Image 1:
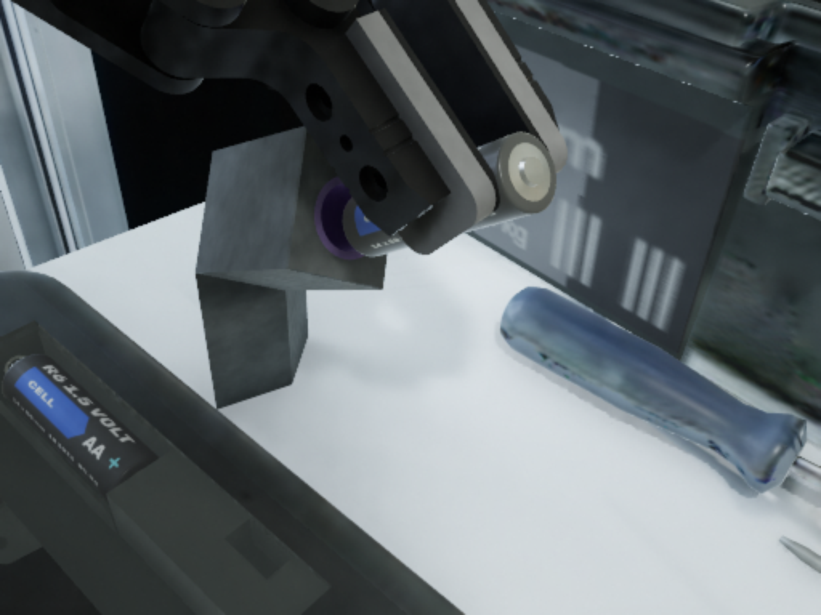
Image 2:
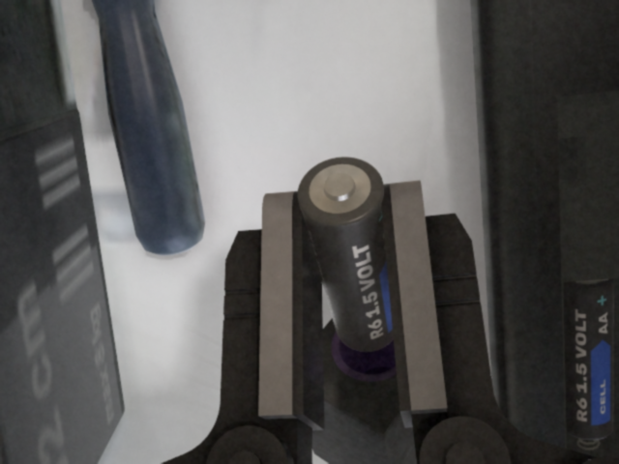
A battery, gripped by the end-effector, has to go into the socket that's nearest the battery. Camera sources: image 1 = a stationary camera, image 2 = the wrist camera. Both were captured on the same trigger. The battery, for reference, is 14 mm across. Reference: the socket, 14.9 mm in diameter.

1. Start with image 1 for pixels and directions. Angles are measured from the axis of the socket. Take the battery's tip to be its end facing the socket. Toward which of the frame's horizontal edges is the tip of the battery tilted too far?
Toward the bottom edge
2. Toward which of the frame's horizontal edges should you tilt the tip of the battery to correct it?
Toward the top edge
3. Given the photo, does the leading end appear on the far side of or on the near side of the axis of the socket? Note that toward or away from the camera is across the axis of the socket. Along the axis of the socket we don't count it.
far side
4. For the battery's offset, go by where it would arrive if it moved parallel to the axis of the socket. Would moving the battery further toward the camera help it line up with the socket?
Yes
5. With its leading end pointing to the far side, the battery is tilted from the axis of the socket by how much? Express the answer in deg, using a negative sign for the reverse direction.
3
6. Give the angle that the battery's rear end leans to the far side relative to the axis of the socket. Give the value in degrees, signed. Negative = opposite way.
-3
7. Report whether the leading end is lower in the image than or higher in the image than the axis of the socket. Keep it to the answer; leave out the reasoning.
lower
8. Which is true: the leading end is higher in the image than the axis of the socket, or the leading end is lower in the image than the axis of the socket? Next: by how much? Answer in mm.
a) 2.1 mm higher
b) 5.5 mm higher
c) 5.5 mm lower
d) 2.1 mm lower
d
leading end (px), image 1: [368, 225]
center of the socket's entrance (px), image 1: [349, 217]
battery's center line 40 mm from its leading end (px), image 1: [495, 183]
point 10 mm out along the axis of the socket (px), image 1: [378, 214]
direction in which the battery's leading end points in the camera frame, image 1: [-0.60, 0.10, 0.79]
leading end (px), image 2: [367, 323]
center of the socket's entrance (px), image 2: [372, 344]
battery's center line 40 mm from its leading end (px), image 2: [345, 218]
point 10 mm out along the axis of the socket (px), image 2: [367, 318]
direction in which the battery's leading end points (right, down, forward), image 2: [0.16, 0.56, 0.81]
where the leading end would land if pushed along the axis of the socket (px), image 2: [369, 335]
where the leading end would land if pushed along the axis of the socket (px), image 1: [354, 226]
